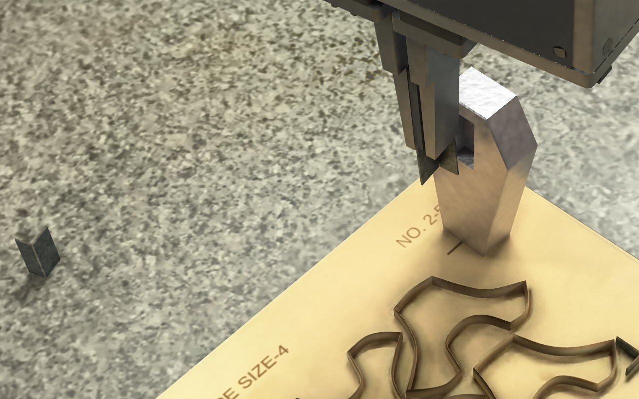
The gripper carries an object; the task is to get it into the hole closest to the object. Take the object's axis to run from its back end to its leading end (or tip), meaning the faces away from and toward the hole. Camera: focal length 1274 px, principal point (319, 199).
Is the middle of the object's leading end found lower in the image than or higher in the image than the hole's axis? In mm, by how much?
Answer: higher, 1.6 mm

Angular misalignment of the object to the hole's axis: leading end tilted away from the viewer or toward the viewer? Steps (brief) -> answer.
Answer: Leading end at (446, 148)
10 mm back along its center line: (431, 165)
If it were straight, that would be at (428, 163)
The difference has a component of 0.4 px toward the viewer
At about 1.25 px/mm, that's 0.4 / 1.25 = 0.3 mm
Its back end leans asin(0.3 / 10) = 2° that way, so its leading end points away from the viewer
Final answer: away

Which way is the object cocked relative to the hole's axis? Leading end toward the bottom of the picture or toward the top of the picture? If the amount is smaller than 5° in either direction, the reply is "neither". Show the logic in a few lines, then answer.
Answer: Leading end at (446, 148)
10 mm back along its center line: (431, 165)
If it were straight, that would be at (428, 163)
The difference has a component of 3.7 px toward the bottom of the picture
At about 2.68 px/mm, that's 3.7 / 2.68 = 1.4 mm
Its back end leans asin(1.4 / 10) = 8° that way, so its leading end points toward the top of the picture
Final answer: up

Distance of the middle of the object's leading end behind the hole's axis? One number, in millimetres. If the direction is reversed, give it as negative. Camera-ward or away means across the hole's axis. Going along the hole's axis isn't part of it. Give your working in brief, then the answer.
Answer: Leading end at (446, 148), hole at (463, 140)
Gap along the axis ≈ 11.5 mm
Pushed straight in, it lands at (467, 131)
Its miss has a component of 8.7 px toward the viewer
Scale that way ≈ 1.31 px/mm
Offset = 8.7 / 1.31 = 6.6 mm
Final answer: -6.6

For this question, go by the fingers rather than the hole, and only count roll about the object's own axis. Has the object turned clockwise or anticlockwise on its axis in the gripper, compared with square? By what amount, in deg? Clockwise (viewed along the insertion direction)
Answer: anticlockwise, 1°

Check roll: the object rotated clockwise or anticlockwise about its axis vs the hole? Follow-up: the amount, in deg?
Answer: anticlockwise, 2°
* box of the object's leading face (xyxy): [433, 121, 458, 174]
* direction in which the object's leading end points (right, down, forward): [0.62, -0.66, 0.42]
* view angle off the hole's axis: 60°
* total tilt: 8°
